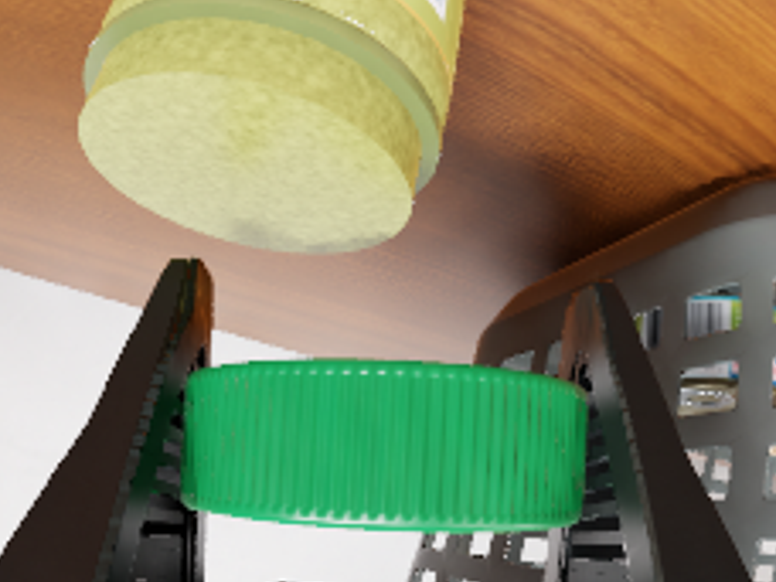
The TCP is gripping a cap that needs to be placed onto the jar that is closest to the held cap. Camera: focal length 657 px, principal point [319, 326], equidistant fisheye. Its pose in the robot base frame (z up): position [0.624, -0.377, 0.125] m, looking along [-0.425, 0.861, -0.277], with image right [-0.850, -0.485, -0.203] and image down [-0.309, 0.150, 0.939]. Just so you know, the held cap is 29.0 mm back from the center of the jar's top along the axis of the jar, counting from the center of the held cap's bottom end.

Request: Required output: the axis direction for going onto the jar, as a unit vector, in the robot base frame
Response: [0.00, 0.00, -1.00]
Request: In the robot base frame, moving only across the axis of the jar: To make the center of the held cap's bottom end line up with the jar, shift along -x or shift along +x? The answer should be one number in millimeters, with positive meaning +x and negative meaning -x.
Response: 32
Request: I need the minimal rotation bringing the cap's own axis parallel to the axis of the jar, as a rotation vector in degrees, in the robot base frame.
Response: [-1, 9, 0]
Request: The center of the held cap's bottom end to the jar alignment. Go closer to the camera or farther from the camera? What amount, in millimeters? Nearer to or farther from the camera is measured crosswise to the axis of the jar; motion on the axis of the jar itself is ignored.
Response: Closer, 7 mm
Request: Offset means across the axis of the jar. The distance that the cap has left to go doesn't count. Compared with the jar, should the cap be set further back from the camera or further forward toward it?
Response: Further forward
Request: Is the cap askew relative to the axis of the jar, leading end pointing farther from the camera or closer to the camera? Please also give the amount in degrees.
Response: Closer, 3°
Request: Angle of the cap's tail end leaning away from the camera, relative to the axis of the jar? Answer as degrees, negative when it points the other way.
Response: 3
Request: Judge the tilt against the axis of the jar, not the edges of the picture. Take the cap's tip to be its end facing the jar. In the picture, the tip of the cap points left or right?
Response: left
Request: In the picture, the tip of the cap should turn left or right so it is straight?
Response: right
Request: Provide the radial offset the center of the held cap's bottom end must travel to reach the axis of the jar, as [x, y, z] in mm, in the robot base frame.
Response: [31.8, 7.3, 0.0]
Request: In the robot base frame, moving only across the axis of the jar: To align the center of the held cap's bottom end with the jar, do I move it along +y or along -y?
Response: +y
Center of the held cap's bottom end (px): [386, 394]
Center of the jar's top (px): [239, 182]
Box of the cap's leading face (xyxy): [187, 358, 586, 415]
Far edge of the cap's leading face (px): [358, 412]
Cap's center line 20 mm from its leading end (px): [380, 514]
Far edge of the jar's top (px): [243, 247]
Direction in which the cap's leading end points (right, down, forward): [0.06, -0.97, 0.22]
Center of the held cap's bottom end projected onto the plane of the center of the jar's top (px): [414, 238]
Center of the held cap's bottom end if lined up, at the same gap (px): [195, 343]
